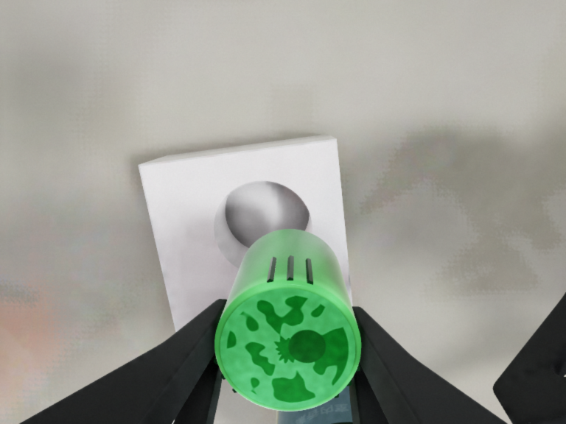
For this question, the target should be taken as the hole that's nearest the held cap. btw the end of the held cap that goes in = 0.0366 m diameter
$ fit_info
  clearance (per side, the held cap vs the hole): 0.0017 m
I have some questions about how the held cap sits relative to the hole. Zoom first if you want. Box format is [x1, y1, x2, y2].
[130, 114, 440, 424]
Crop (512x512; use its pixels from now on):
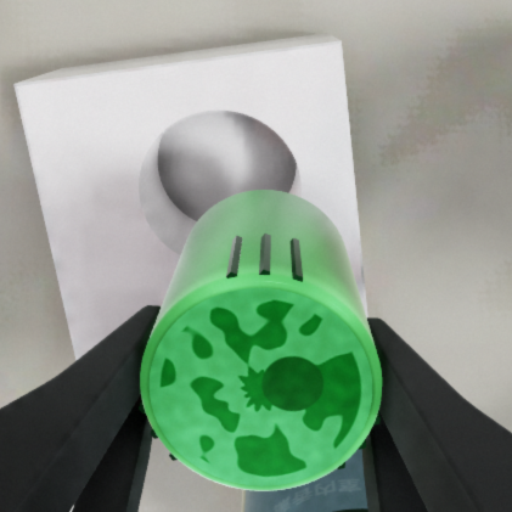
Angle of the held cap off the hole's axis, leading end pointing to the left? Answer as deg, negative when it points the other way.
-0.7
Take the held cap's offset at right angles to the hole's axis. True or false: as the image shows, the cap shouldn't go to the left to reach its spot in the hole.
False
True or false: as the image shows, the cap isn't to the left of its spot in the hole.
True
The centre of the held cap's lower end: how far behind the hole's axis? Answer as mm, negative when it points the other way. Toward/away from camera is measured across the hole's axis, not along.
10.6
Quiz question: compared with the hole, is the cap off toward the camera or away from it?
Away from it
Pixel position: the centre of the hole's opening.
[219, 190]
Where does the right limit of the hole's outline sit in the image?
[300, 200]
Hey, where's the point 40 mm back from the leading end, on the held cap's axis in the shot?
[260, 371]
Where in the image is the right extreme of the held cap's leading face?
[347, 279]
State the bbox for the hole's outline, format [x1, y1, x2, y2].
[138, 110, 301, 266]
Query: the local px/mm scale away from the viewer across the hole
3.9
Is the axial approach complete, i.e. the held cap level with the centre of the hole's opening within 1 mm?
No
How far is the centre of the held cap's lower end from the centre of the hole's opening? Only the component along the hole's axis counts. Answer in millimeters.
19.4 mm
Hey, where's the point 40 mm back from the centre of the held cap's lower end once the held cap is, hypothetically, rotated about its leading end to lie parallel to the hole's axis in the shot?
[263, 374]
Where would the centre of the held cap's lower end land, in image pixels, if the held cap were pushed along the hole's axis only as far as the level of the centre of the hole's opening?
[265, 237]
